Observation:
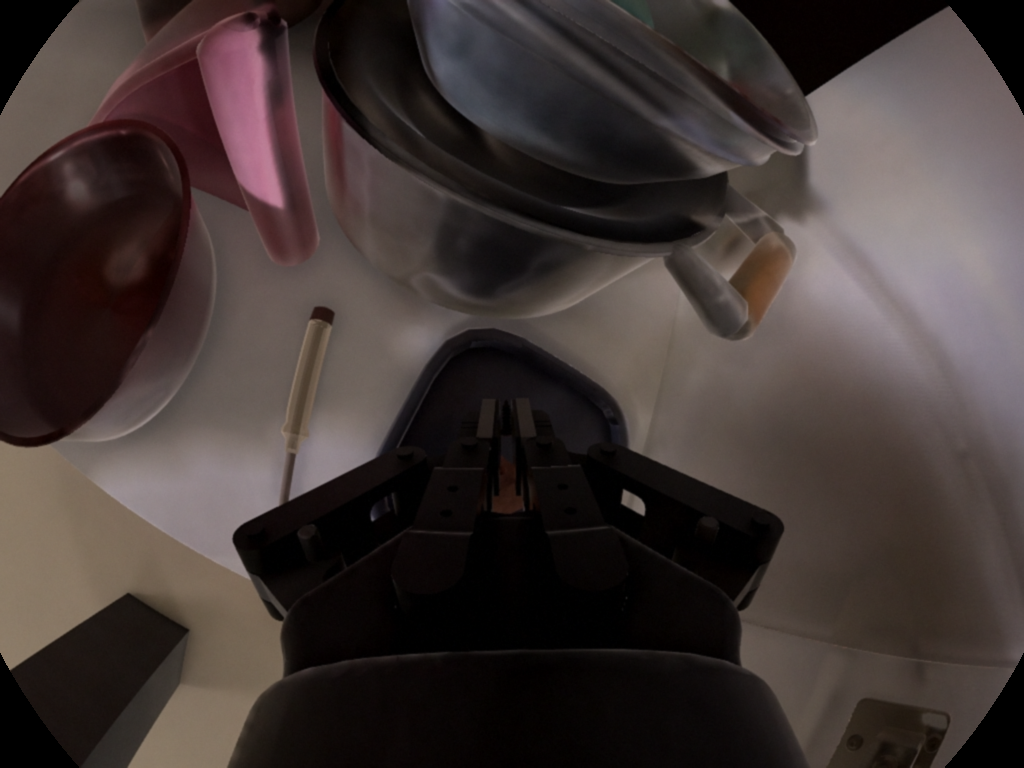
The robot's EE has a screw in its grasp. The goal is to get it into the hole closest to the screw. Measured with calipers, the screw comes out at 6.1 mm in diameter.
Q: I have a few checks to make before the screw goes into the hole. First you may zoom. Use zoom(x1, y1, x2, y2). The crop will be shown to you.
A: zoom(430, 360, 570, 500)
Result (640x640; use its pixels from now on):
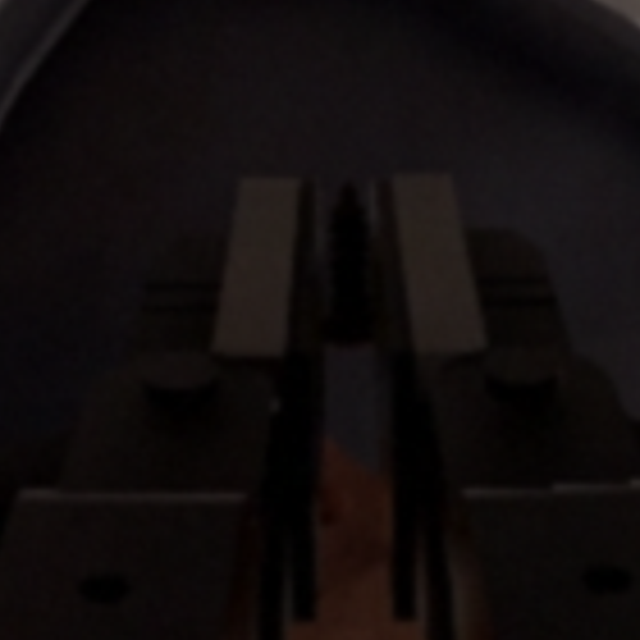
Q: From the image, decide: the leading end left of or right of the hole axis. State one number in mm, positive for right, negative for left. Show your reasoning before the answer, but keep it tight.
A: Leading end at (350, 342), hole at (316, 504)
Gap along the axis ≈ 15.7 mm
Pushed straight in, it lands at (350, 486)
Its miss has a component of 34.5 px right
Scale that way ≈ 10.84 px/mm
Offset = 34.5 / 10.84 = 3.2 mm
Answer: 3.2
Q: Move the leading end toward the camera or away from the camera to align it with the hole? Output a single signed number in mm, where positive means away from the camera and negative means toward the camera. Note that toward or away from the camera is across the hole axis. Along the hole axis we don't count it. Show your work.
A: Leading end at (350, 342), hole at (316, 504)
Gap along the axis ≈ 15.7 mm
Pushed straight in, it lands at (350, 486)
Its miss has a component of 17.0 px away from the camera
Scale that way ≈ 6.33 px/mm
Offset = 17.0 / 6.33 = 2.7 mm
Answer: -2.7
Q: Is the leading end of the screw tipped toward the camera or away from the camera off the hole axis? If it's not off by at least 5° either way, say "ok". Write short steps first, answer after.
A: If it were straight, the screw would be seen about 59° from end-on
It's seen about 74° from end-on
Its back end leans 74 - 59 = 15° away from the camera, so its leading end points toward the camera
Answer: toward
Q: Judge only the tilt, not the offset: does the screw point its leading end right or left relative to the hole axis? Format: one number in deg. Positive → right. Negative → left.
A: 1
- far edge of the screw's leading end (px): (350, 333)
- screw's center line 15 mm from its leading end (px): (347, 176)
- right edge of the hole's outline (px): (353, 503)
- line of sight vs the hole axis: 54°
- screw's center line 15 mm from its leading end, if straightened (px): (350, 191)
